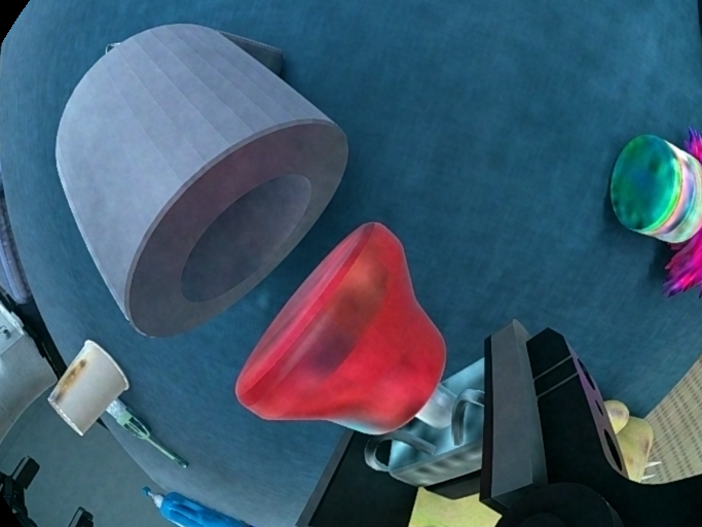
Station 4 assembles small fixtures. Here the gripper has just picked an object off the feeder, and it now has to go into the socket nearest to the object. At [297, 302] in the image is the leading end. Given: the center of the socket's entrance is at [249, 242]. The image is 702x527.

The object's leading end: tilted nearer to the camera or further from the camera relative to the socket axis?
nearer

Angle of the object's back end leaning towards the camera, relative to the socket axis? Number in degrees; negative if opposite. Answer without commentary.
-14

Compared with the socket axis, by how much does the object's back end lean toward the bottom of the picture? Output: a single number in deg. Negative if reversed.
-6

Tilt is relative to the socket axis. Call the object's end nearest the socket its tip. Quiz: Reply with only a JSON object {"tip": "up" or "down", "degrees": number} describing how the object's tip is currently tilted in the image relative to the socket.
{"tip": "down", "degrees": 6}

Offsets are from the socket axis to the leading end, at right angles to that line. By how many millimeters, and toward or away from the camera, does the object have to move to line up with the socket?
17 mm away from the camera.

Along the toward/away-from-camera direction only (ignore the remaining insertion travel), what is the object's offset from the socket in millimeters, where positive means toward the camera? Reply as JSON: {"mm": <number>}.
{"mm": 17}
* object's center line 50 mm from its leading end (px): [474, 430]
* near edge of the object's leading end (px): [310, 312]
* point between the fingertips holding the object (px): [450, 416]
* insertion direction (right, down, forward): [-0.72, -0.70, 0.00]
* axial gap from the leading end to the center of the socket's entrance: 21 mm
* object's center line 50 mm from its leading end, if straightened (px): [487, 468]
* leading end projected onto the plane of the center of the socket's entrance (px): [224, 222]
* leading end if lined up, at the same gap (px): [308, 305]
